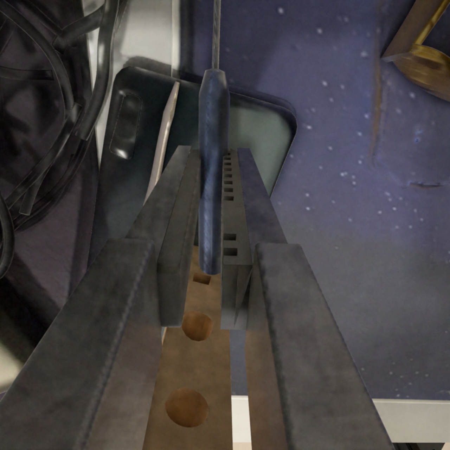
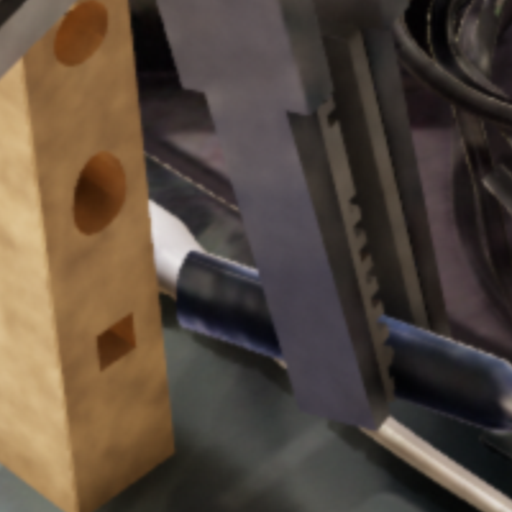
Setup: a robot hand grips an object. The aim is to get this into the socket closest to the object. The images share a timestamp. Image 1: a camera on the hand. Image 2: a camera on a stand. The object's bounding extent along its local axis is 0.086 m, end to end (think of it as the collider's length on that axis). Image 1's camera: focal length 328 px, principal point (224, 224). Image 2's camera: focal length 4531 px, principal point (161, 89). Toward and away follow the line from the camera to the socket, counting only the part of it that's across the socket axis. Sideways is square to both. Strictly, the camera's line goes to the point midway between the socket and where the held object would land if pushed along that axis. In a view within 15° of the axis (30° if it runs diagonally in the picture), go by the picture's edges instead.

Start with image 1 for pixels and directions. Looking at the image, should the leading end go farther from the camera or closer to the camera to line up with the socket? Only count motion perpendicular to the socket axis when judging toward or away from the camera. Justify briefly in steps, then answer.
Image 1: leading end at (212, 266), socket at (196, 325)
Image 2: leading end at (187, 286), socket at (99, 192)
Let g be the gap along the axis, d the offset away from image 1's camera, and s the offset to the right in image 1
s ≈ -0.8 mm
In image 1 it looks 17.8 mm out along the axis: 0.8 g + 0.6 d = 17.8
In image 2 it looks 4.0 mm across the axis (down is positive): 0.66 d + 0.75 s = 4.0
Solving: g = 17.0 mm, d = 7.0 mm
So: closer

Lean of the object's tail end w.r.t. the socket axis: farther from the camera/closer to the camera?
closer
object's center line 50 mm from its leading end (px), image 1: (215, 90)
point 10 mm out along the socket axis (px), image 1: (205, 298)
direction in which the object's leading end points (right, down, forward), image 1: [-0.03, 0.93, 0.37]
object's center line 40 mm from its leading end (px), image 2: (441, 374)
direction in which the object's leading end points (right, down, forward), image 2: [-0.84, -0.27, 0.47]
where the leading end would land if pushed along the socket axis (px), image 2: (103, 230)
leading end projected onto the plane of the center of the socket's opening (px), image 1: (198, 311)

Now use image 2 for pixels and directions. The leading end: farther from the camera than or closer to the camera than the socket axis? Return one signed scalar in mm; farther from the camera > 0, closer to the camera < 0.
+5.8

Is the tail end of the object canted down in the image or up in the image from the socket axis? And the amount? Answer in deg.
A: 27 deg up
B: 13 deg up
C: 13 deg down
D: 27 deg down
B

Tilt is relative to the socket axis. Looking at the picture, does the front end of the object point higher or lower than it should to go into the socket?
lower

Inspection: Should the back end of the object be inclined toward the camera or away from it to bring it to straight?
The back end should be inclined 7° toward the camera.

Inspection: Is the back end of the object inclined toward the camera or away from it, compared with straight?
The back end is inclined 7° away from the camera.
